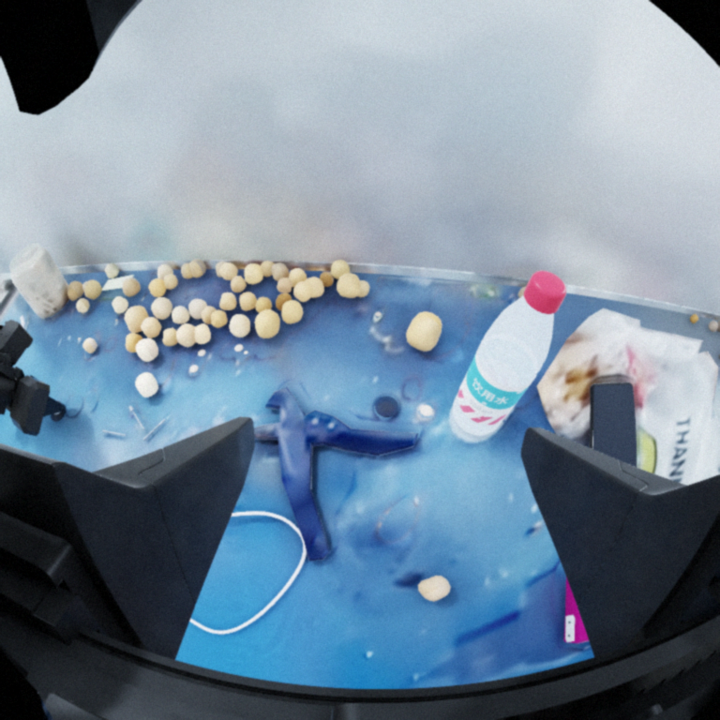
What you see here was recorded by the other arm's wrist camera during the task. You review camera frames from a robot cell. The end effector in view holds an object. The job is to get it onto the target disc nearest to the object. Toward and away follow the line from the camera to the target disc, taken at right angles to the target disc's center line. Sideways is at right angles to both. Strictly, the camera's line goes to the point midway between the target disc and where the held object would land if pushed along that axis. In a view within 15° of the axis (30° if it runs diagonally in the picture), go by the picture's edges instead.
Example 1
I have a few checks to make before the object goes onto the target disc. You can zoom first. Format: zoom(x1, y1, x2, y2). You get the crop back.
zoom(10, 350, 110, 450)
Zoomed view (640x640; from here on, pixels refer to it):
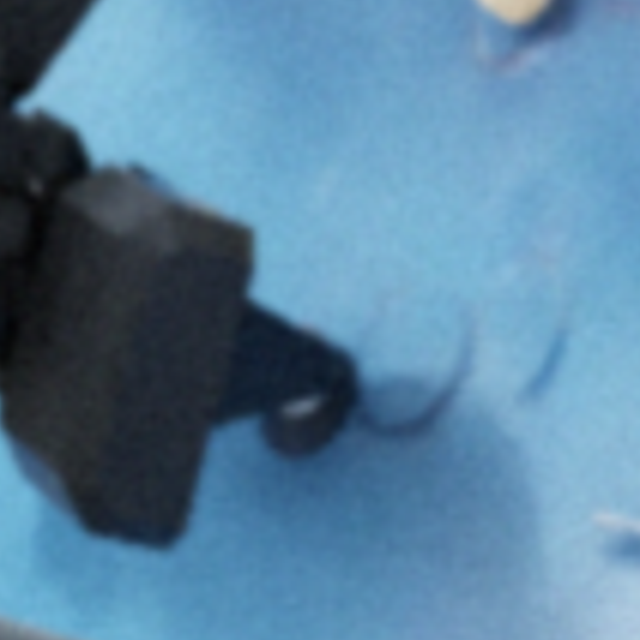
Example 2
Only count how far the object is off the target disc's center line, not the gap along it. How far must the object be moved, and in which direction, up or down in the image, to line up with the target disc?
5 mm down
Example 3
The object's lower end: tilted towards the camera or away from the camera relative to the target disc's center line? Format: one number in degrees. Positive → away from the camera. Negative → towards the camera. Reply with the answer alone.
-8
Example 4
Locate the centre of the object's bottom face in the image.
x=309, y=375
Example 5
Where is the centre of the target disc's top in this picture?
x=306, y=397
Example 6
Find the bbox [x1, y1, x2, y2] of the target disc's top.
[259, 340, 354, 456]
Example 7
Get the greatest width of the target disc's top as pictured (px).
126 px
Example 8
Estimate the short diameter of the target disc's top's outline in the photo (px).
81 px
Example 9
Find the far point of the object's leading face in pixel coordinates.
x=292, y=359
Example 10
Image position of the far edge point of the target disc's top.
x=276, y=370
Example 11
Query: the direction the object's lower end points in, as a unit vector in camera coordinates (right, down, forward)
[0.12, 0.56, 0.82]
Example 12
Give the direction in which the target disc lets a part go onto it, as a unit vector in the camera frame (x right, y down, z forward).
[-0.03, 0.58, 0.81]
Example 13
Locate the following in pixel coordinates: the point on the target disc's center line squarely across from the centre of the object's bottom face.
x=295, y=388
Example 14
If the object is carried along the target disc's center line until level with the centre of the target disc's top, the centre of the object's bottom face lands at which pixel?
x=320, y=384
